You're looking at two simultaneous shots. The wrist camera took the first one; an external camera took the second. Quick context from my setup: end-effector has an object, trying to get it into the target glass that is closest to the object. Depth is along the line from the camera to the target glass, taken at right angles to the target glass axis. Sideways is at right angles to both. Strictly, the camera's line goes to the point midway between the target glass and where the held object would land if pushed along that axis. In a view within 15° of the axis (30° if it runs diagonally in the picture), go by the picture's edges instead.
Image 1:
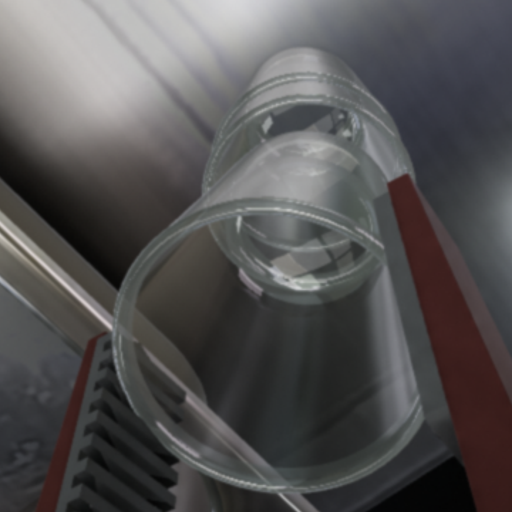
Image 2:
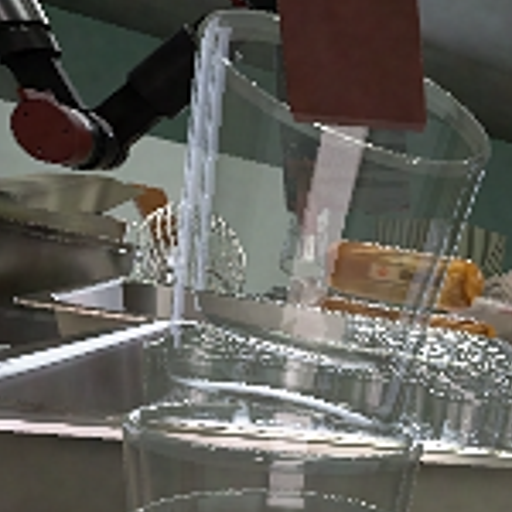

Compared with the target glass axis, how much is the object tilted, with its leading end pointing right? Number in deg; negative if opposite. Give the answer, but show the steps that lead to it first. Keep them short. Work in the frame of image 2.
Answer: Leading end at (286, 404)
50 mm back along its center line: (344, 152)
If it were straight, that would be at (312, 136)
The difference has a component of 34.5 px right
At about 6.01 px/mm, that's 34.5 / 6.01 = 5.7 mm
Its rear end leans asin(5.7 / 50) = 7° that way, so its leading end points left
Answer: -7

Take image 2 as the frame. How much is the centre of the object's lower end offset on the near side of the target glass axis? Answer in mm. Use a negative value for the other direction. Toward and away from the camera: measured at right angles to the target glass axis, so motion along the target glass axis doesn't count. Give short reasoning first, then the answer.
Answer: Image 2: leading end at (286, 404), target glass at (287, 426)
Image 1: leading end at (309, 209), target glass at (309, 199)
Let g be the gap along the axis, d the offset away from image 2's camera, and s the offset to the right in image 2
s ≈ -0.5 mm
In image 2 it looks 4.3 mm out along the axis: 0.98 g + 0.18 d = 4.3
In image 1 it looks -0.2 mm across the axis (right is positive): -0.82 d - 0.57 s = -0.2
Solving: g = 4.3 mm, d = 0.6 mm
Answer: -0.6

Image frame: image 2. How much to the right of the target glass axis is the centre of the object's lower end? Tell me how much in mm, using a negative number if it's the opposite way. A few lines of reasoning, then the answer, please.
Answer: Leading end at (286, 404), target glass at (287, 426)
Gap along the axis ≈ 4.3 mm
Pushed straight in, it lands at (284, 426)
Its miss has a component of 3.0 px left
Scale that way ≈ 5.72 px/mm
Offset = 3.0 / 5.72 = 0.5 mm
Answer: -0.5

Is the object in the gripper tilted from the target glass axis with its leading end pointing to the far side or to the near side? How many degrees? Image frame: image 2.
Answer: 4° to the near side
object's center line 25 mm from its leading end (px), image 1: (297, 257)
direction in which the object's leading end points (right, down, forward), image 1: [0.11, -0.28, 0.95]
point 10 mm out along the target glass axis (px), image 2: (292, 376)
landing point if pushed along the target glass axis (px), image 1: (309, 201)
